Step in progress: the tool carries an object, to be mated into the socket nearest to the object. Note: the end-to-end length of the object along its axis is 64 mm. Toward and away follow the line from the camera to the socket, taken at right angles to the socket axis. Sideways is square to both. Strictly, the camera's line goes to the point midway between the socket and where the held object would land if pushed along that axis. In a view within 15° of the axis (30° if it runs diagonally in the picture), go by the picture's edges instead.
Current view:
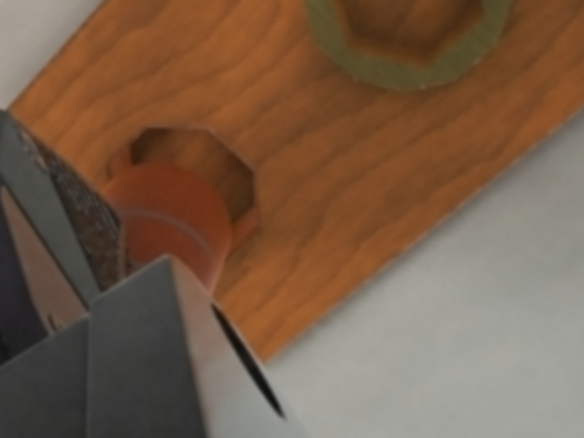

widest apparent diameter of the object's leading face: 140 px
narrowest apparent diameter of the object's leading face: 123 px
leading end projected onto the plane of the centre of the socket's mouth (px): (170, 211)
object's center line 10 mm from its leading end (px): (150, 249)

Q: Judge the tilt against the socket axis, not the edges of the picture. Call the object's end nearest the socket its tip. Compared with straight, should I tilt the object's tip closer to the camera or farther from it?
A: Closer to the camera.

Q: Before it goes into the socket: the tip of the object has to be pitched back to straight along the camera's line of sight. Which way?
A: Toward the lens

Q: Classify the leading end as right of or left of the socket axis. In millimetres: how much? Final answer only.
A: 0.4 mm left

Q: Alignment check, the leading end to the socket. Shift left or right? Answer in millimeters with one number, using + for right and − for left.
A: 0.4
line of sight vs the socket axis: 29°
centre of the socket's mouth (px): (180, 197)

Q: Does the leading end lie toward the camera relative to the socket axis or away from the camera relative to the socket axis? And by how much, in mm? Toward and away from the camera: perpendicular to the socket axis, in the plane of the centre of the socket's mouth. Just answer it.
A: 3.4 mm away

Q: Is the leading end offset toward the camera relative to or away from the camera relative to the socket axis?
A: away

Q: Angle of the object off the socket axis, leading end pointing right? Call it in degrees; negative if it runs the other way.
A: 0

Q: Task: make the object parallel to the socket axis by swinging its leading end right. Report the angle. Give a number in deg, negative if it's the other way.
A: 0
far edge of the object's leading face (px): (135, 279)
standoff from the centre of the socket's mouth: 5.5 mm
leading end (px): (163, 225)
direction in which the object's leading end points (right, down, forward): [0.26, -0.36, 0.90]
